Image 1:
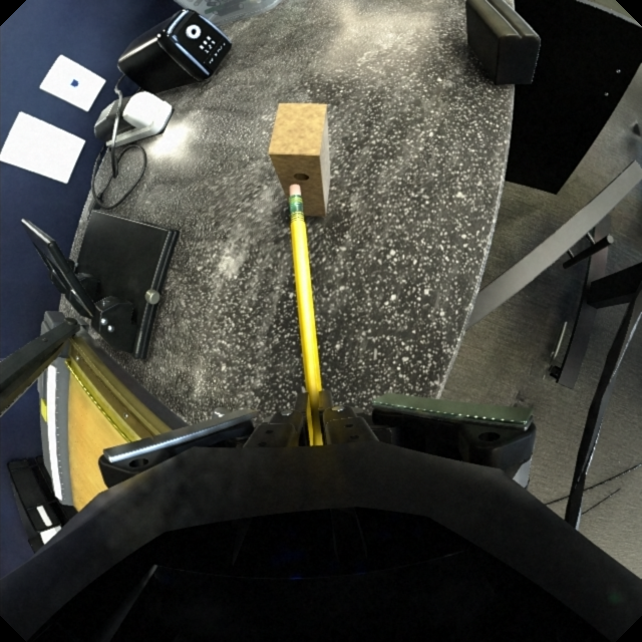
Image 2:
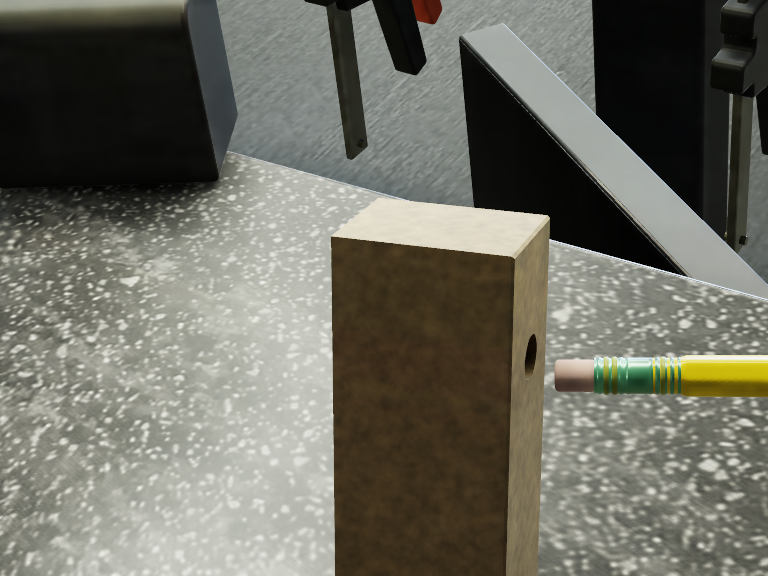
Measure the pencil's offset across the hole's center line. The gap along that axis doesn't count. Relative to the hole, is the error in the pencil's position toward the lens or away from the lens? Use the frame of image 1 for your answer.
Away from the lens

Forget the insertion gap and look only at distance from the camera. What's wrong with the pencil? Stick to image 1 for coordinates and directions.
Too far from the camera.

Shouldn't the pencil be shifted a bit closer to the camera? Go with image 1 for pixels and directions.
Yes

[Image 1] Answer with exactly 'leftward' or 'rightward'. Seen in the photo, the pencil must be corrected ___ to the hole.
rightward

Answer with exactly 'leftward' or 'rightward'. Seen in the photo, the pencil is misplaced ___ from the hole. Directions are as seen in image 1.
leftward

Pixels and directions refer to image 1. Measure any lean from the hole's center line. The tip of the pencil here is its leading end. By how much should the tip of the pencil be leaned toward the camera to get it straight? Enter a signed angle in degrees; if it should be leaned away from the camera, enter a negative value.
5°

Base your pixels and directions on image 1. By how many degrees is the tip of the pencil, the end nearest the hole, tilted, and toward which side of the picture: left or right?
11° to the left

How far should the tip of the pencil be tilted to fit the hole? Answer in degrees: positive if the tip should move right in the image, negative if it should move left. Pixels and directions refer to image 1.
+11°

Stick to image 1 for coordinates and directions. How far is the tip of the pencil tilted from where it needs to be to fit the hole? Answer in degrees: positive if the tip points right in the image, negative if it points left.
-11°
